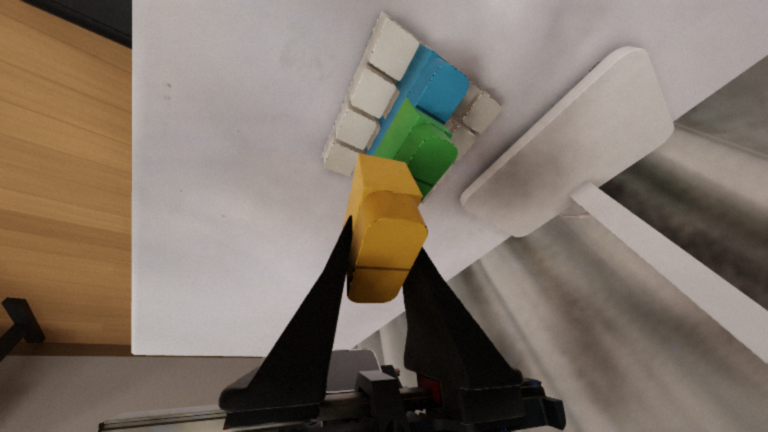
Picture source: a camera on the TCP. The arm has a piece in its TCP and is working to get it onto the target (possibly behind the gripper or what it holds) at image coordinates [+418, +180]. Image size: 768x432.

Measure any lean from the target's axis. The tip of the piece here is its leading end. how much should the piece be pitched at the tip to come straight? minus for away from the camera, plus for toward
+6°
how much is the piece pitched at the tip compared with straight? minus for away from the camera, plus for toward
-6°
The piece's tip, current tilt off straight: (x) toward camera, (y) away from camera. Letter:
y
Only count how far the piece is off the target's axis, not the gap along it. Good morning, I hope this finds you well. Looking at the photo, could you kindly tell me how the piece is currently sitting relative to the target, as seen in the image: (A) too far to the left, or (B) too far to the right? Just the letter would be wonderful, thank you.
A
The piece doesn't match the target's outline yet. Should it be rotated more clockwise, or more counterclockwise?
It should be rotated more clockwise.
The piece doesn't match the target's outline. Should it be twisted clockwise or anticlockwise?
clockwise
